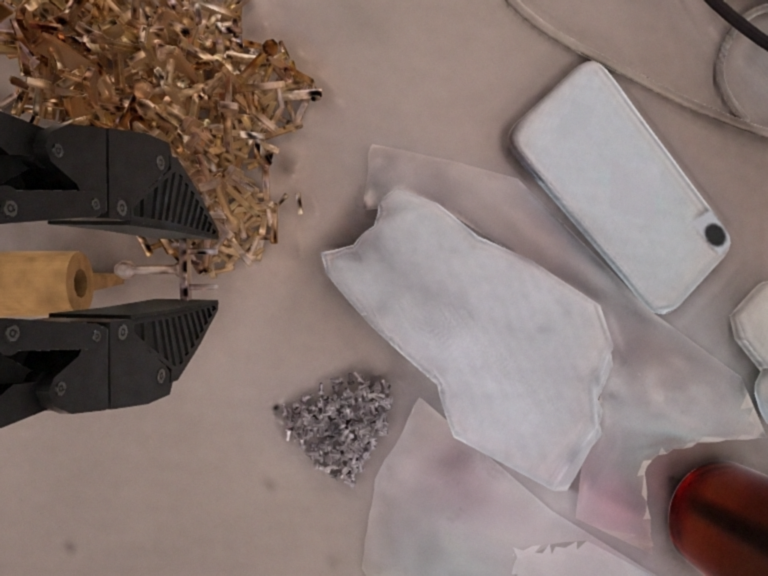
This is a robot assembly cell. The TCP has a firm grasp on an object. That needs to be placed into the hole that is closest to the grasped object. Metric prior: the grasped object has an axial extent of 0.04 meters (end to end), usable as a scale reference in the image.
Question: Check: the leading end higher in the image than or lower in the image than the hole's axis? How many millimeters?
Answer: 5.2 mm higher
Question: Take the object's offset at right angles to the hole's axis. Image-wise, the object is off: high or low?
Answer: High
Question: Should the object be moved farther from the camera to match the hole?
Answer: No
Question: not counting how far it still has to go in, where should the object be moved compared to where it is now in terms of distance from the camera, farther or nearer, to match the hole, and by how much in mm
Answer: nearer, 6.0 mm
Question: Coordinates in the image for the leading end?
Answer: [115, 269]
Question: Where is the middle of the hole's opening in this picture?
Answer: [80, 283]
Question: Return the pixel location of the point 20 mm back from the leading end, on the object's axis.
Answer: [167, 269]
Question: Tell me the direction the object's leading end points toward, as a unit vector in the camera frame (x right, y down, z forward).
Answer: [-0.99, 0.02, -0.17]
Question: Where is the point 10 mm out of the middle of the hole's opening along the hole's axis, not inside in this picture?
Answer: [108, 282]
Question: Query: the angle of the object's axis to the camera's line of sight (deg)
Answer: 70.2
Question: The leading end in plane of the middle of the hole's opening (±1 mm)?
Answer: No
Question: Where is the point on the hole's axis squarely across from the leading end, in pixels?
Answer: [110, 282]
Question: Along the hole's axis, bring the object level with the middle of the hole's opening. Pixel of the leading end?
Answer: [86, 270]
